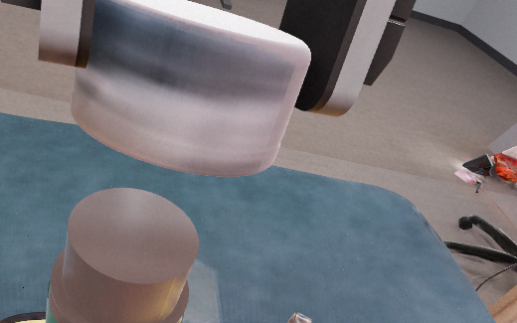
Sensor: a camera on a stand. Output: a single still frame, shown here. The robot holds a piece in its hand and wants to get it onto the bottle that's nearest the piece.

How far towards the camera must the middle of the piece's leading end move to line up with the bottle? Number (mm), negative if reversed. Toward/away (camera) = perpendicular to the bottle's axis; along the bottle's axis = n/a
-1.3

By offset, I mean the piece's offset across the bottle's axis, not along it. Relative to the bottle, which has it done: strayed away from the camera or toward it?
toward

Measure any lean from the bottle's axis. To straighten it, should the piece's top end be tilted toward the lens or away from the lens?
Toward the lens, 11 degrees.

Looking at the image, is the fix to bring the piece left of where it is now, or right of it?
The fix is to bring it left.

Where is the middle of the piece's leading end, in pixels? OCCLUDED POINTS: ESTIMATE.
(175, 129)

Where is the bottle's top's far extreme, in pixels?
(147, 191)

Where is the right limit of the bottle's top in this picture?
(198, 248)

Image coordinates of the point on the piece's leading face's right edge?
(273, 155)

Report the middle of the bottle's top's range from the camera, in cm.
10.4 cm

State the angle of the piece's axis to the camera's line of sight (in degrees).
72 deg

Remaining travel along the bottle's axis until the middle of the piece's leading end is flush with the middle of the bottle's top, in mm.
29.9 mm

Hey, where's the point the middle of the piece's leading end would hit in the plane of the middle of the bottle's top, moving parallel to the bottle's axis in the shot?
(143, 236)
